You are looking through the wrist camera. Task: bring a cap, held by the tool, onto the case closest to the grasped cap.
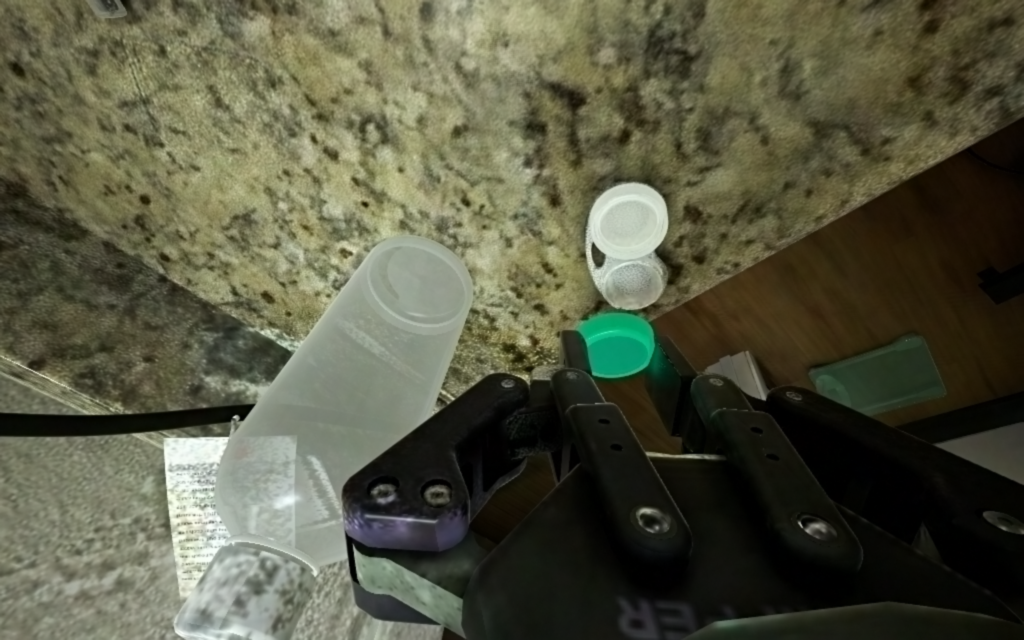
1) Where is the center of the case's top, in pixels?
(632, 287)

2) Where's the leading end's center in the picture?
(612, 339)

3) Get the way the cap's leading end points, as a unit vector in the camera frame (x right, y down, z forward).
[0.05, -0.75, 0.66]

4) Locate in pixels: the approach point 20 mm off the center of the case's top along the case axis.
(635, 315)

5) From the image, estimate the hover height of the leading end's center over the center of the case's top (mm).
37.1 mm

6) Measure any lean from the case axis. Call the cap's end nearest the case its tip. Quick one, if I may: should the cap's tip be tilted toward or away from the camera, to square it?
Away

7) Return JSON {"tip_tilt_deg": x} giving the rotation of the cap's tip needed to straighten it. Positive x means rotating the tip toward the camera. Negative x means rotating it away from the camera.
{"tip_tilt_deg": -8}

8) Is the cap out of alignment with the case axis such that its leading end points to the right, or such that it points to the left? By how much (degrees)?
Left, 4 degrees

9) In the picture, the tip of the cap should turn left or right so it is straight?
right

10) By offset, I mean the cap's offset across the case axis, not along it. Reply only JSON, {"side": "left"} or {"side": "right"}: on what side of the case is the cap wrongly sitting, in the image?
{"side": "left"}

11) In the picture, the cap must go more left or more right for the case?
More right

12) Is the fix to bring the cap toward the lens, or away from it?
Away from the lens, 3.8 mm.

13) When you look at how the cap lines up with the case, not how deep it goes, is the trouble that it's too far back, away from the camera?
No
